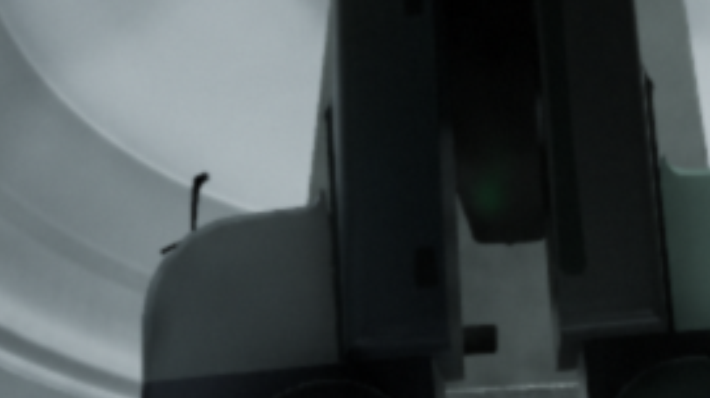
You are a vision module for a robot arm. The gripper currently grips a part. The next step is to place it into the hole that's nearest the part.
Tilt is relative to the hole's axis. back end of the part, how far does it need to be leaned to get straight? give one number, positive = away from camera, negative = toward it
+15.3°

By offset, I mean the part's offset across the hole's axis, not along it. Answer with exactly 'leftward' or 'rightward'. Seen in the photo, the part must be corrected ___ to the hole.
leftward

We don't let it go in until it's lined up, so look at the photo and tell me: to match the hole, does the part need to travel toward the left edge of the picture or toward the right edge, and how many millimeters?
Toward the left edge, 8.7 mm
